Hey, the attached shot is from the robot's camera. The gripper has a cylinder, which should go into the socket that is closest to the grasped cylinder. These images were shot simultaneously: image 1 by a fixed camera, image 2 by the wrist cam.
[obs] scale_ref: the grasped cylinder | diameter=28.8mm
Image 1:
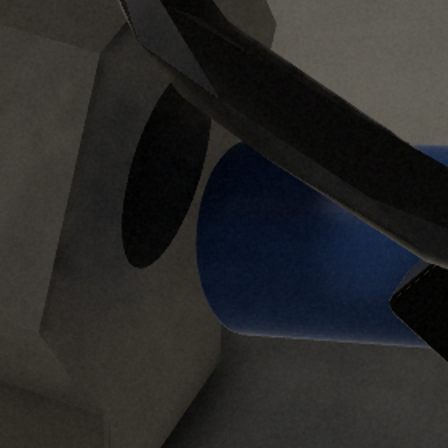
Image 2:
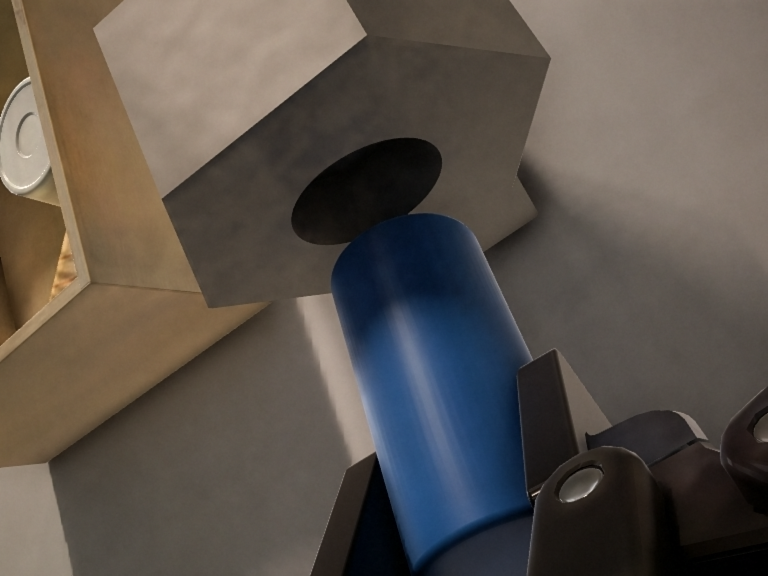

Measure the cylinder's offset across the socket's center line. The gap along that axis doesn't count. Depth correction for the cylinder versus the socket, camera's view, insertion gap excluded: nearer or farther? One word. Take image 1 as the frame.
nearer
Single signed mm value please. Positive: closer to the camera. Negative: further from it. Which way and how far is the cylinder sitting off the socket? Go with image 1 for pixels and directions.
-2.8
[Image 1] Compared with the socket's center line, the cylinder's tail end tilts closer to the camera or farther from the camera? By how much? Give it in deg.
closer, 13°
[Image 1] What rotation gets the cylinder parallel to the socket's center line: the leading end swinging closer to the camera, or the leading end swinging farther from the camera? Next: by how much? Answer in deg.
closer, 13°
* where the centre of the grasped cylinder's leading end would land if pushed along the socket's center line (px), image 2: (374, 211)
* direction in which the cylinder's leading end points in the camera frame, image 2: [-0.25, -0.73, 0.64]
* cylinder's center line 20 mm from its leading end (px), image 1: (363, 242)
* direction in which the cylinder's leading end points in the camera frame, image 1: [-0.85, -0.02, 0.52]
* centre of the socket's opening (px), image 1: (167, 168)
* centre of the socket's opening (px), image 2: (368, 195)
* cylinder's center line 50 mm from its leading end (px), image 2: (494, 509)
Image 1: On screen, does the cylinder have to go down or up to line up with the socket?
Up
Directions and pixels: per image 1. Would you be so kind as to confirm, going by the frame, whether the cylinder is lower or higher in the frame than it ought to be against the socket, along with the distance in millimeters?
Lower, 6.3 mm
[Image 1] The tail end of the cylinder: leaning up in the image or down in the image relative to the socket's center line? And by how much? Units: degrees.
up, 12°
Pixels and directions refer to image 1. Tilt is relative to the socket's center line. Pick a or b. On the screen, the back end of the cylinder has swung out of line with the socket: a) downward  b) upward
b
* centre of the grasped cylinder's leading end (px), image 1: (243, 236)
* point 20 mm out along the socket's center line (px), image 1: (291, 205)
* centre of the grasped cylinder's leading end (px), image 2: (404, 267)
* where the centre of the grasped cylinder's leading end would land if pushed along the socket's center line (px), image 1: (161, 211)
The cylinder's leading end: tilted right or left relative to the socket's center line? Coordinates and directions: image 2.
right
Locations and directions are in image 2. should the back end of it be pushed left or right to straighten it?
right
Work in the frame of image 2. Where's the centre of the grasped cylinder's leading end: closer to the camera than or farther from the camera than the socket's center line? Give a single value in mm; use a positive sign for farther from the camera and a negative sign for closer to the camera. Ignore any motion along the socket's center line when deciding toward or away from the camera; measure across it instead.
6.9
